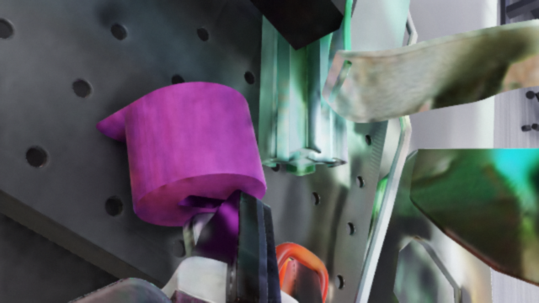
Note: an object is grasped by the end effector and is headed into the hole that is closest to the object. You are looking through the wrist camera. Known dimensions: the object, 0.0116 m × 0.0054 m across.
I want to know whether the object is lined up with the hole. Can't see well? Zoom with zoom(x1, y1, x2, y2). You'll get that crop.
zoom(140, 180, 240, 280)
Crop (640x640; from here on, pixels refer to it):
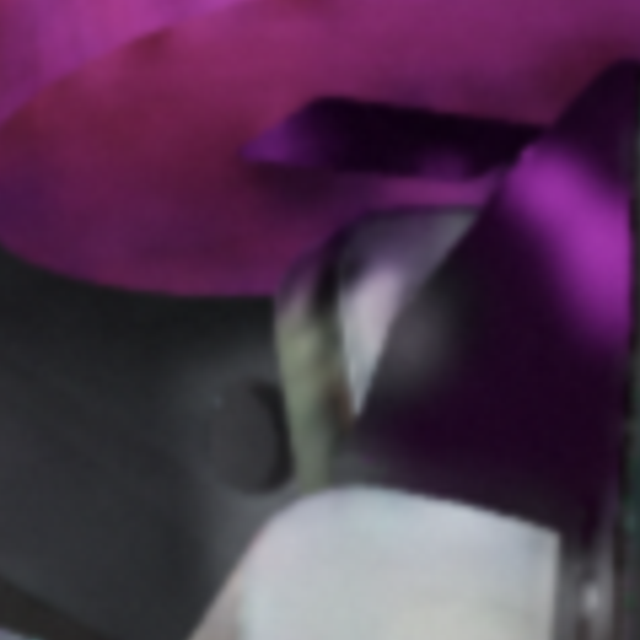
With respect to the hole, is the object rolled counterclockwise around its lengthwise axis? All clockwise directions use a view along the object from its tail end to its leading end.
Yes
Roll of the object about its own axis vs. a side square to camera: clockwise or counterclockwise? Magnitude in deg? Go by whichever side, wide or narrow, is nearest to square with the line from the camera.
Clockwise, 31°
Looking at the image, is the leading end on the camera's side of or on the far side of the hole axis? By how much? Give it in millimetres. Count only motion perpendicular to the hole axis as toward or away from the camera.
Far side, 6 mm
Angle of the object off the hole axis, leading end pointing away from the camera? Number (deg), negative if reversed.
-6
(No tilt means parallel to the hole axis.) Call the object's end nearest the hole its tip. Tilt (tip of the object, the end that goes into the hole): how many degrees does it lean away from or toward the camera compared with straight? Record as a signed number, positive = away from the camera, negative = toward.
-6°
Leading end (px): (402, 218)
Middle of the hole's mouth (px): (397, 142)
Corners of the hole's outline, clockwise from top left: (227, 156), (320, 94), (560, 128), (468, 185)
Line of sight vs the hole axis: 69°
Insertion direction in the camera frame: [-0.21, -0.88, 0.43]
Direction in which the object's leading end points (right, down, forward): [-0.20, -0.92, 0.33]
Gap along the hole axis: 1 mm
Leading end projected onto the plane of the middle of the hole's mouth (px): (398, 192)
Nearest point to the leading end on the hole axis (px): (401, 168)
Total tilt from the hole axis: 6°
